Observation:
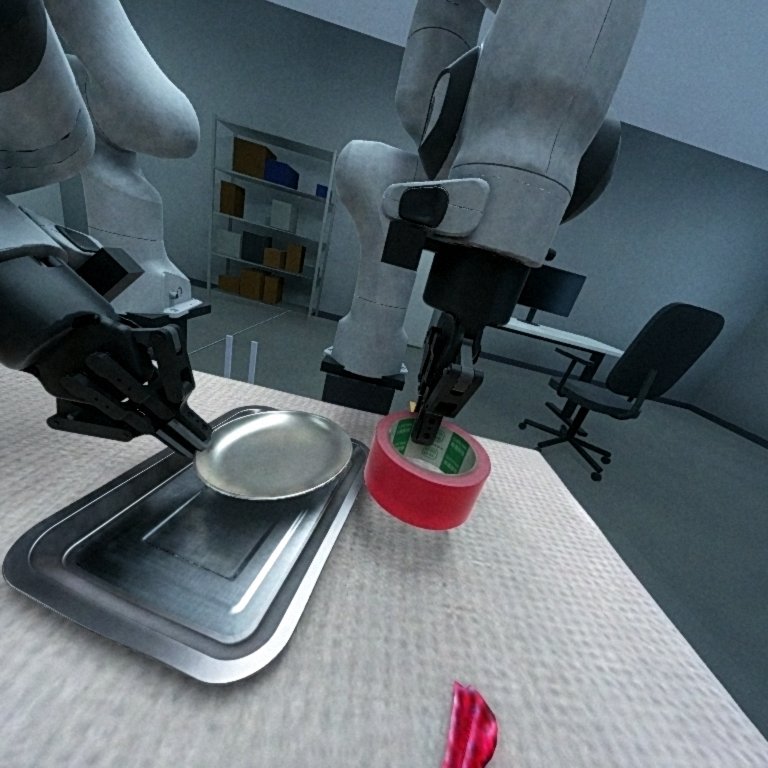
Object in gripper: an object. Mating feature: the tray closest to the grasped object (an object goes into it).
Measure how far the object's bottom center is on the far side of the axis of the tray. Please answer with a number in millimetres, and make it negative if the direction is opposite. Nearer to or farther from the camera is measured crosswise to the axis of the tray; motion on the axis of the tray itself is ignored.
17.4
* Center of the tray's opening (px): (249, 485)
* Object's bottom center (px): (279, 456)
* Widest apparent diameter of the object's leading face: 120 px
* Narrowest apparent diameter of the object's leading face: 68 px
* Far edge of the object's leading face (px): (281, 426)
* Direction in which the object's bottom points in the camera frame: [-0.12, 0.92, 0.38]
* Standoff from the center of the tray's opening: 20.5 mm
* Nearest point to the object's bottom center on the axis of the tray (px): (251, 467)
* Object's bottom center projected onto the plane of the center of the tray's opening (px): (276, 472)
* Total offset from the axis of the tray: 28.6 mm
